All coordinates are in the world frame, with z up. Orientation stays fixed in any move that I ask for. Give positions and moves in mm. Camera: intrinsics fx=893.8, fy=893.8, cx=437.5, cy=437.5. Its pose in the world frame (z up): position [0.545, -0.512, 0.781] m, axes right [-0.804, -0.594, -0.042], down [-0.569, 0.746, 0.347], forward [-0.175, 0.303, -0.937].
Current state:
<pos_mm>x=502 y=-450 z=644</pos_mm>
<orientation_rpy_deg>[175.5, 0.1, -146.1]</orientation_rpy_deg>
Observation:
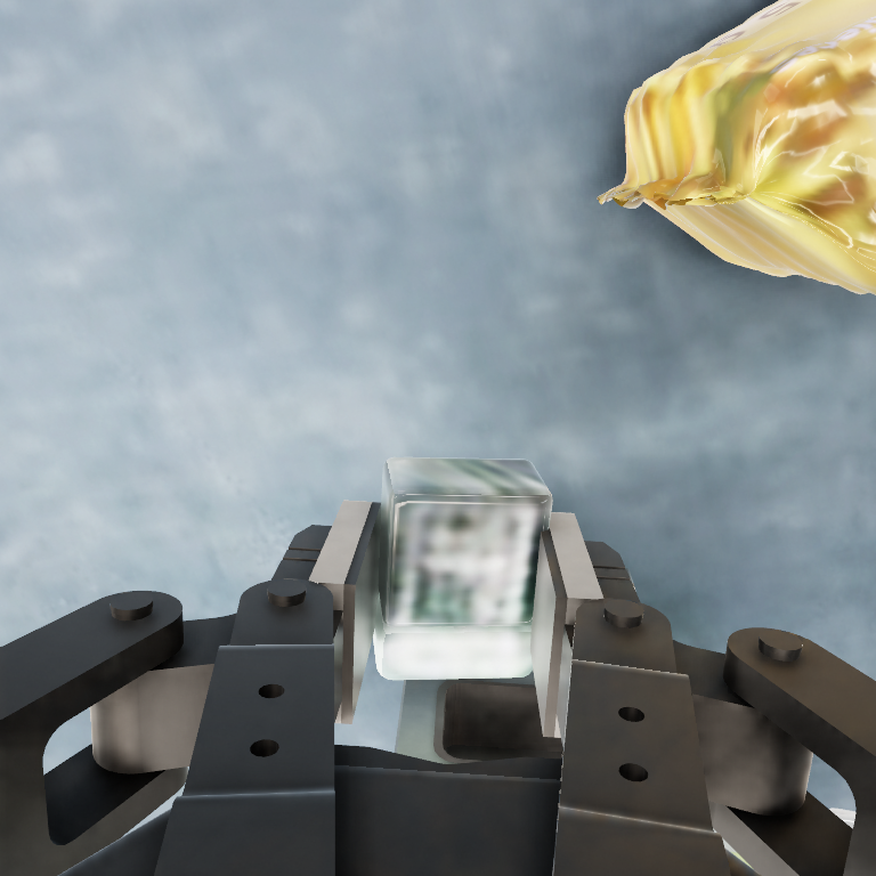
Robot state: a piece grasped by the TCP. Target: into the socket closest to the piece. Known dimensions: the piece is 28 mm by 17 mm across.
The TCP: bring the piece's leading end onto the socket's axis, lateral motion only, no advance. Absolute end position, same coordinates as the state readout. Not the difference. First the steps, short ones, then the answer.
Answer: Now at x=502 y=-450 z=644
Move by x=-13 y=-9 z=2
x: 502 - 13 = 489
y: -450 - 9 = -459
z: 644 + 2 = 646
Answer: x=489 y=-459 z=646
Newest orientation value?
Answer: [175.5, 0.1, -146.1]
